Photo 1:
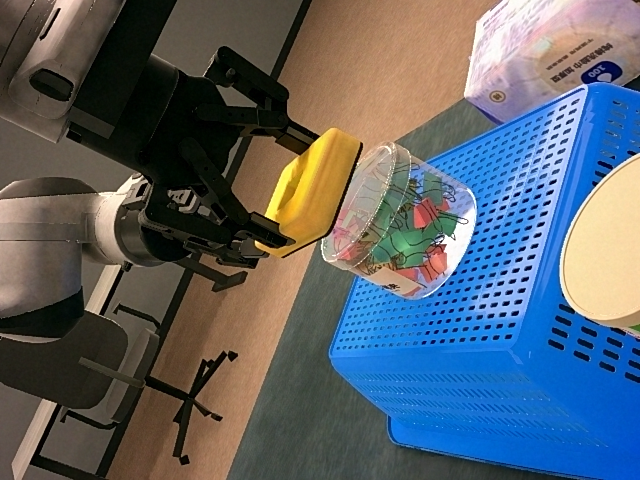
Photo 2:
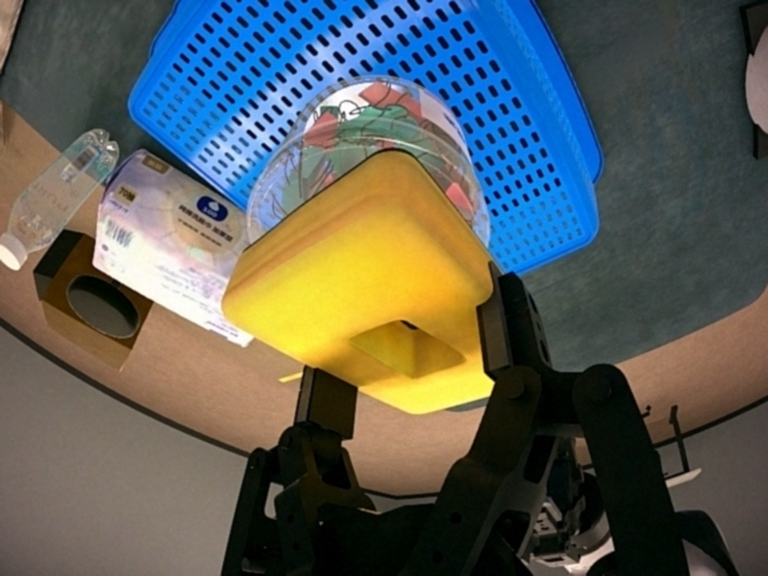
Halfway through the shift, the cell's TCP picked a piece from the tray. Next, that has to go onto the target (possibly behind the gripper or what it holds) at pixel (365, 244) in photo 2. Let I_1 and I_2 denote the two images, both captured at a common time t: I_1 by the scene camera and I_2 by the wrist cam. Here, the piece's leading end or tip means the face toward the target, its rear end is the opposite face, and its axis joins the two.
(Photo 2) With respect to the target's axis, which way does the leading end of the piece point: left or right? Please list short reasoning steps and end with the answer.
Leading end at (408, 296)
20 mm back along its center line: (410, 342)
If it were straight, that would be at (407, 341)
The difference has a component of 2.5 px right
At about 2.92 px/mm, that's 2.5 / 2.92 = 0.9 mm
Its rear end leans asin(0.9 / 20) = 3° that way, so its leading end points left
So: Left
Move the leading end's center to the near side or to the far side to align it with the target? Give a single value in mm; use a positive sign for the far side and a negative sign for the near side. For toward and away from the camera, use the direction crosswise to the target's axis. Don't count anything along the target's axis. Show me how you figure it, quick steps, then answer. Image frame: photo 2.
Photo 2: leading end at (408, 296), target at (365, 244)
Photo 1: leading end at (320, 204), target at (356, 200)
Let g be the gap along the axis, d the offset away from photo 2's camera, and s the offset to the right in photo 2
s ≈ 17.7 mm
In photo 2 it looks 17.0 mm out along the axis: 0.68 g + 0.73 d - 0.07 s = 17.0
In photo 1 it looks 22.1 mm out along the axis: 0.95 g + 0.3 d + 0.1 s = 22.1
Solving: g = 19.1 mm, d = 7.2 mm
So: -7.2
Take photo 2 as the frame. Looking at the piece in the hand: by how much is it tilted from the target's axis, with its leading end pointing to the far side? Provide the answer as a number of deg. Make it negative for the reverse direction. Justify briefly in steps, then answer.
Leading end at (408, 296)
20 mm back along its center line: (410, 342)
If it were straight, that would be at (407, 341)
The difference has a component of 1.1 px to the far side
At about 1.57 px/mm, that's 1.1 / 1.57 = 0.7 mm
Its rear end leans asin(0.7 / 20) = 2° that way, so its leading end points to the near side
So: -2
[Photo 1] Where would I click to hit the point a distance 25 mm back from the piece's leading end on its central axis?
(290, 189)
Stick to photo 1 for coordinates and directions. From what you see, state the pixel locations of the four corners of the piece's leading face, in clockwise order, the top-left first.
(311, 180), (366, 139), (331, 234), (280, 260)
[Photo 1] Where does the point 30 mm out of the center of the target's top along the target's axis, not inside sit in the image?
(321, 181)
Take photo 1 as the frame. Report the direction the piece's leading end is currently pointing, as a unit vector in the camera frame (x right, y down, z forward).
[0.88, 0.41, 0.25]
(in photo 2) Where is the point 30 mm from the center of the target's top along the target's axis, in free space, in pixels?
(358, 304)
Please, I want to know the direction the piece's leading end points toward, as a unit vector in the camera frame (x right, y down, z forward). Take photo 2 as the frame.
[0.01, -0.78, 0.62]
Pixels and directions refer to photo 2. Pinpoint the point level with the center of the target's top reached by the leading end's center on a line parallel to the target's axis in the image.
(408, 259)
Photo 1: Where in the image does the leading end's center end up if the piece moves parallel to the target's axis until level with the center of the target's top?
(342, 216)
